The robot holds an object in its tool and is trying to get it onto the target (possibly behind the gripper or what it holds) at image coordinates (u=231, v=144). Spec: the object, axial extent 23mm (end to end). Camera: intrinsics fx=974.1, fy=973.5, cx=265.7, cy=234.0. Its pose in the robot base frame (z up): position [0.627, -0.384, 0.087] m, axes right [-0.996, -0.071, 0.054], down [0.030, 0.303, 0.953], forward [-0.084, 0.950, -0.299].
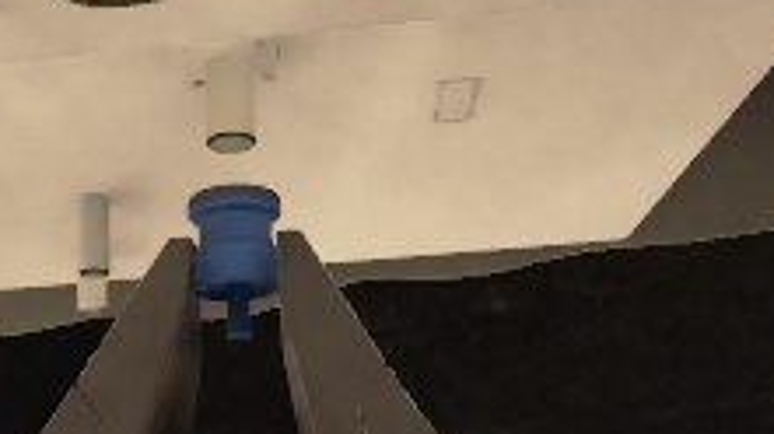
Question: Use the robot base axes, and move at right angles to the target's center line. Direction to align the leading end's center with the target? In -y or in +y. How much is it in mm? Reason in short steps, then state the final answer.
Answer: Move right ≈ 0.1 mm, along [-1.00, -0.06, 0.00]
Move away from the camera ≈ 7.3 mm, along [-0.06, 1.00, 0.00]
y: 0.1 × -0.06 + 7.3 × 1.0 = 7.3 mm
=> +y, 7.3 mm

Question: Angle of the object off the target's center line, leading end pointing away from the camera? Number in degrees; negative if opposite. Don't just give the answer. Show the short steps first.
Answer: If it were straight, the object would be seen about 70° from end-on
It's seen about 70° from end-on
Its back end leans 70 - 70 = 0°
=> 0

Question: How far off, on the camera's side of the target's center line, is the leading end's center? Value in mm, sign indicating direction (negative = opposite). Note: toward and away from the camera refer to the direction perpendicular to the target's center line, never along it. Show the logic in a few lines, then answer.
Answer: Leading end at (233, 198), target at (231, 144)
Gap along the axis ≈ 12.2 mm
Pushed straight on, it lands at (230, 127)
Its miss has a component of 17.5 px towards the camera
Scale that way ≈ 2.4 px/mm
Offset = 17.5 / 2.4 = 7.3 mm
=> 7.3

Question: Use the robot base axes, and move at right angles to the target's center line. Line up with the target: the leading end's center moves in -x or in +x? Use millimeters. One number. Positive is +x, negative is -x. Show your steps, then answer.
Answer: Move right ≈ 0.1 mm, along [-1.00, -0.06, 0.00]
Move away from the camera ≈ 7.3 mm, along [-0.06, 1.00, 0.00]
x: 0.1 × -1.0 + 7.3 × -0.06 = -0.5 mm
=> -0.5

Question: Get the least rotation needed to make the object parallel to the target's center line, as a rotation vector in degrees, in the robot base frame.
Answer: [-1, 0, 0]

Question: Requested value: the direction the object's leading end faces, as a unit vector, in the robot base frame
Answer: [-0.01, 0.01, -1.00]

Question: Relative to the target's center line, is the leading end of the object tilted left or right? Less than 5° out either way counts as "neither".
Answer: neither

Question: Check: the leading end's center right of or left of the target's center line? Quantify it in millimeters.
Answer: Left, 0.1 mm

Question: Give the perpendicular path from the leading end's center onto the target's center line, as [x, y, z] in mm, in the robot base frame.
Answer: [-0.5, 7.3, 0.0]
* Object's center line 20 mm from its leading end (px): (238, 321)
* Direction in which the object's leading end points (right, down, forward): [-0.05, -0.95, 0.31]
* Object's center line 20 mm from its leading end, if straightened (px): (239, 321)
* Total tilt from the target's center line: 1°
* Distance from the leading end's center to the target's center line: 7.3 mm
